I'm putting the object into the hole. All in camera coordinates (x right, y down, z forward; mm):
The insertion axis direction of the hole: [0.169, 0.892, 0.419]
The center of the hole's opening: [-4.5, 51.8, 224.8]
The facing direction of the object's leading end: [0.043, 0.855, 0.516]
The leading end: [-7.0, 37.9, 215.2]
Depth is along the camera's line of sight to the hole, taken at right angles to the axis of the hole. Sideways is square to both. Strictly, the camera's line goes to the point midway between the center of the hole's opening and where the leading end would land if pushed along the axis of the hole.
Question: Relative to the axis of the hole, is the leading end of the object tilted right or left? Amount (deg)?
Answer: left, 6 degrees

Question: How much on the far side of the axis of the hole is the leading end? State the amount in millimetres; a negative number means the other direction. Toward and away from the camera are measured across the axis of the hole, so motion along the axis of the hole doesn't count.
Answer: -3

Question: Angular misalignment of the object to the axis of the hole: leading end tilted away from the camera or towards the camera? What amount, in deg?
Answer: away, 7 degrees
